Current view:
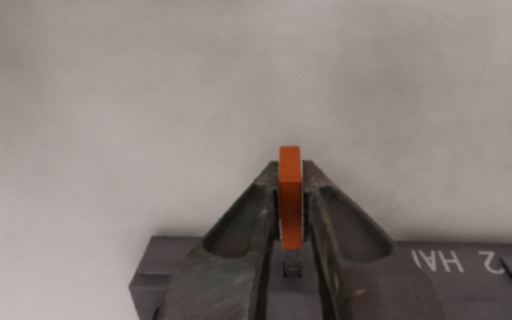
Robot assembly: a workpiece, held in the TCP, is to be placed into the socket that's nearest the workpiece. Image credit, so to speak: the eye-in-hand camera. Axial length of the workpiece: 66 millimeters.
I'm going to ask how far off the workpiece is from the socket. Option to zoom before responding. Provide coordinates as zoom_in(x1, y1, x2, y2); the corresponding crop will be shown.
zoom_in(240, 200, 350, 310)
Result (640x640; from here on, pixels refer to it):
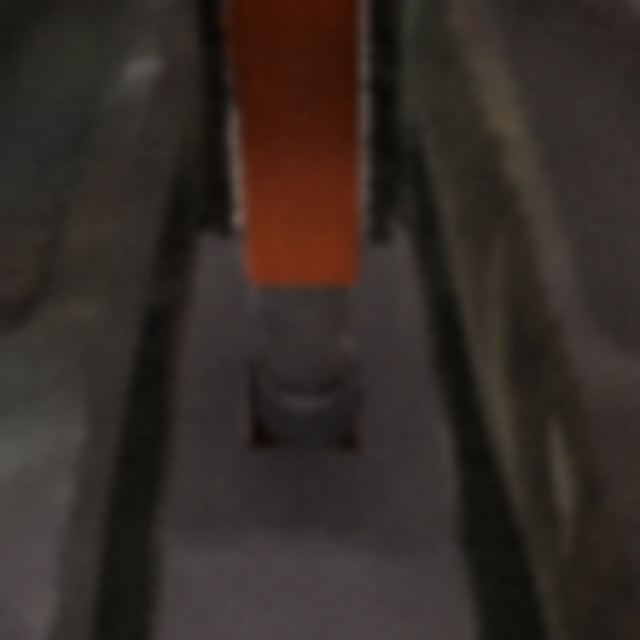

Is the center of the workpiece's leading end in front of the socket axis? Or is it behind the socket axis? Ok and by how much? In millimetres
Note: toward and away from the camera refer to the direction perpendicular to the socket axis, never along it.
In front, 4.1 mm

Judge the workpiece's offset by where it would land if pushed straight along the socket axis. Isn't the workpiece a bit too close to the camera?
Yes

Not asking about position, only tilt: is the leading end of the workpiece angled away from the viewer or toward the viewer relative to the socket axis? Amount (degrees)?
Away, 8°

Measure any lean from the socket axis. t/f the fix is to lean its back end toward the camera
false
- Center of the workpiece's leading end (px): (307, 410)
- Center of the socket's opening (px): (303, 404)
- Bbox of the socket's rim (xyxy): [244, 360, 362, 451]
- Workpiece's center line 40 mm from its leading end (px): (298, 69)
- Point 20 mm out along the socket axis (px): (303, 223)
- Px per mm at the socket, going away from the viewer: 9.3
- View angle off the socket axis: 43°
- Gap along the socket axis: 3.7 mm
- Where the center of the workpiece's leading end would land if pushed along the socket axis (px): (307, 443)
